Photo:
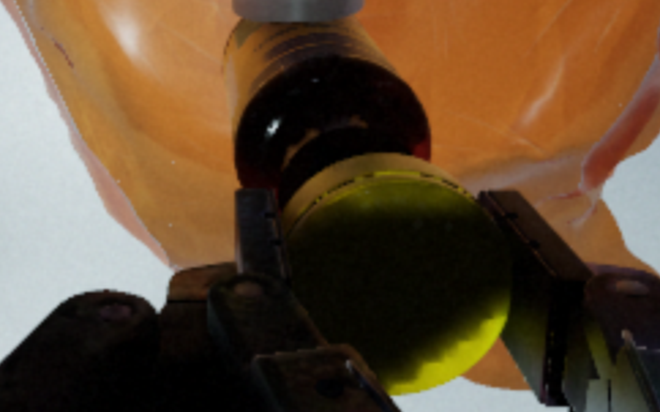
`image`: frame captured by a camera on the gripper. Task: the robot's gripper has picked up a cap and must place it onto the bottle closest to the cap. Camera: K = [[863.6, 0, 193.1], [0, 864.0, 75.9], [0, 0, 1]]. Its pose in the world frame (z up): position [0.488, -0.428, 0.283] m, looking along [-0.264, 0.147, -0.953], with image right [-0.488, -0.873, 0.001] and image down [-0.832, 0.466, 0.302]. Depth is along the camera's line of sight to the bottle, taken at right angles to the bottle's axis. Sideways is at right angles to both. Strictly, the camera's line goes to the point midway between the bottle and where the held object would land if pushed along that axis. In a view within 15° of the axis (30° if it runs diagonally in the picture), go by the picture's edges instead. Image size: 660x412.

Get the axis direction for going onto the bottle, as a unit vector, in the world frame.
[0.00, 0.00, -1.00]
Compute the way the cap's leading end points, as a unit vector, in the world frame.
[-0.06, 0.03, -1.00]
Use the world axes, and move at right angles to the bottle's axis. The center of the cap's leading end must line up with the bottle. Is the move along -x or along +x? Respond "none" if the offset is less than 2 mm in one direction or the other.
-x
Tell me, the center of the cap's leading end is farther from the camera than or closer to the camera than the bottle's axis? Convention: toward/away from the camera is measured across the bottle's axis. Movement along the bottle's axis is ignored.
closer
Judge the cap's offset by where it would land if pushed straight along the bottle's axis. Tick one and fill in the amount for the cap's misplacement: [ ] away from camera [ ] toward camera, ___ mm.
Toward camera, 4.8 mm
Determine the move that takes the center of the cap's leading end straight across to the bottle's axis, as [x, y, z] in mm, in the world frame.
[-4.7, 1.2, 0.0]
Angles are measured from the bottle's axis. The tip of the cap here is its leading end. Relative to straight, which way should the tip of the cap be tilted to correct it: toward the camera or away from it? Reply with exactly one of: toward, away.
toward
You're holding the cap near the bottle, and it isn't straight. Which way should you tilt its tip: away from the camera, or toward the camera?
toward
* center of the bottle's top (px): [350, 194]
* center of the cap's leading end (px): [378, 255]
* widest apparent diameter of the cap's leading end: 218 px
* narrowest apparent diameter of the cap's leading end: 197 px
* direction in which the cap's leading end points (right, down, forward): [0.00, -0.24, 0.97]
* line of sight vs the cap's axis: 28°
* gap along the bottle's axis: 36.0 mm
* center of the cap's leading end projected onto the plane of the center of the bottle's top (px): [345, 175]
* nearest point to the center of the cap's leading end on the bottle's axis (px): [383, 278]
